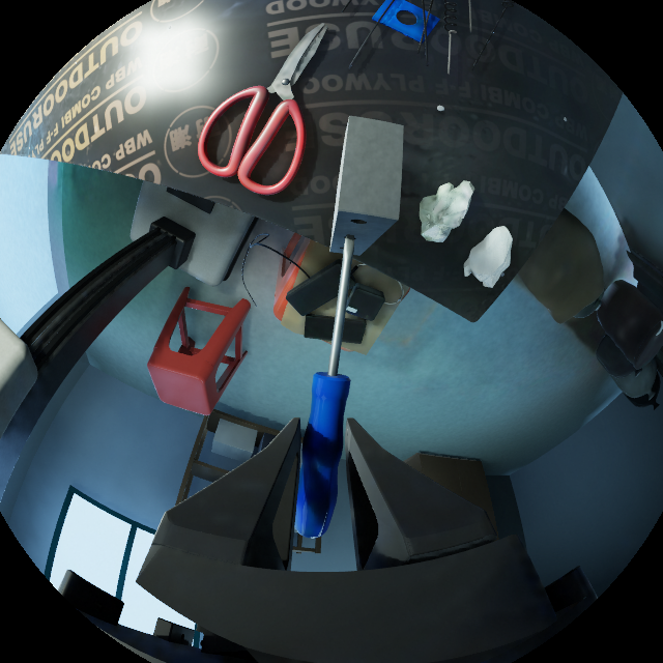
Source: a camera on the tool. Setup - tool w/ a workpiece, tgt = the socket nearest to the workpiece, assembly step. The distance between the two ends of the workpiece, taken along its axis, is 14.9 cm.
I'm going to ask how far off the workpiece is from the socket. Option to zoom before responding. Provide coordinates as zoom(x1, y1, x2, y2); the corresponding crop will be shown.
zoom(300, 170, 410, 280)
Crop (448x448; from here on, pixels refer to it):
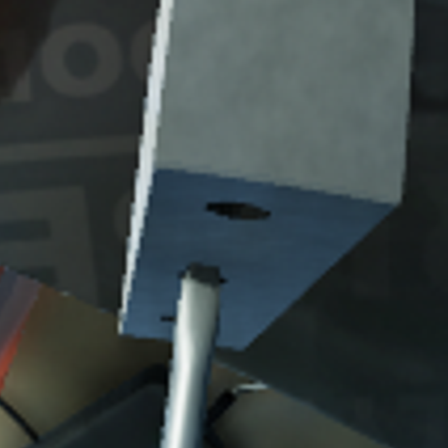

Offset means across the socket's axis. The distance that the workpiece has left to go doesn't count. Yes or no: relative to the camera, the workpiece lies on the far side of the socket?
No

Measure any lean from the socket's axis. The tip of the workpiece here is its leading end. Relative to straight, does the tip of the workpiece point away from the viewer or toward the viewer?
away
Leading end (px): (204,265)
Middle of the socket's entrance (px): (202,277)
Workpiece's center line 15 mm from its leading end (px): (188,392)
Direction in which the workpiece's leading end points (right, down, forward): [0.13, -0.99, 0.02]

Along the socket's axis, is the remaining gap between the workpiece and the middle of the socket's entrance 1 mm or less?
Yes
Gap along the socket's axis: 0.7 mm
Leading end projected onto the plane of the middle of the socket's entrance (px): (205,259)
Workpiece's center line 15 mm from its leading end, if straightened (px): (189,397)
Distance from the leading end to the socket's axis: 9.5 mm
